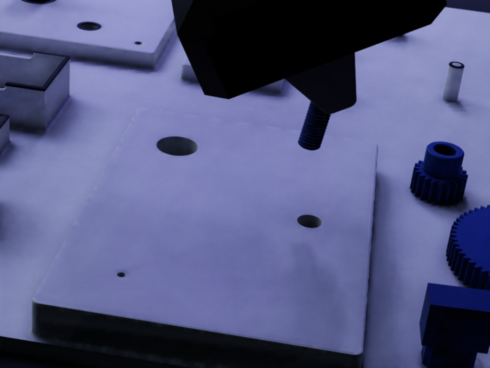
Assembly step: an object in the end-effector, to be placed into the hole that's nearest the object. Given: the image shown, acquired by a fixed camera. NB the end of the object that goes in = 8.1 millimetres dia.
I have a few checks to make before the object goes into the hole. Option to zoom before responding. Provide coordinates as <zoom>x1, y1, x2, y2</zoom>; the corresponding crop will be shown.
<zoom>230, 90, 400, 260</zoom>
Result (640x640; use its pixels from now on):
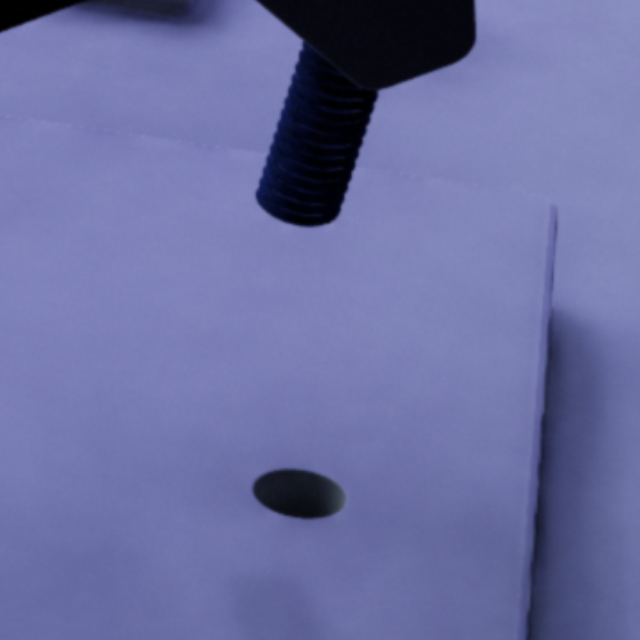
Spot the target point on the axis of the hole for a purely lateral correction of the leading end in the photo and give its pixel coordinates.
(340,211)
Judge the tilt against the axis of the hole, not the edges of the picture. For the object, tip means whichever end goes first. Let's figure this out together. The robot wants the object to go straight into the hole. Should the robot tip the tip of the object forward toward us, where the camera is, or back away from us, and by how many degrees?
Forward toward us, 5 degrees.
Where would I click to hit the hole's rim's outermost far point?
(302,469)
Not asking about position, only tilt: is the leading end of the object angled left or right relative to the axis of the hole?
left
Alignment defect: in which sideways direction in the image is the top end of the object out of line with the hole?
Right
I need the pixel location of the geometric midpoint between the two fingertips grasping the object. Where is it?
(387,15)
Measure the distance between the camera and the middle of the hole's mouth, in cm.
39.5 cm
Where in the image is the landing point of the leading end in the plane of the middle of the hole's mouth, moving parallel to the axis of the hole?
(258,485)
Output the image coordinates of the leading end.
(297,204)
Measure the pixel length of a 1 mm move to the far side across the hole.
5.2
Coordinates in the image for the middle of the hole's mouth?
(299,492)
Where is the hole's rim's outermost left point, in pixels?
(254,486)
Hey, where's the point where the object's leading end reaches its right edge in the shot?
(339,215)
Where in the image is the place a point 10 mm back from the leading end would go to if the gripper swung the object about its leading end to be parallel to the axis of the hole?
(310,109)
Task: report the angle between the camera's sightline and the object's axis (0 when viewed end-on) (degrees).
59 degrees
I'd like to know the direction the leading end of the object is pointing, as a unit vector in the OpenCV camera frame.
[-0.23, 0.80, 0.56]
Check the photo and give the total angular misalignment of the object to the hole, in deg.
10 degrees
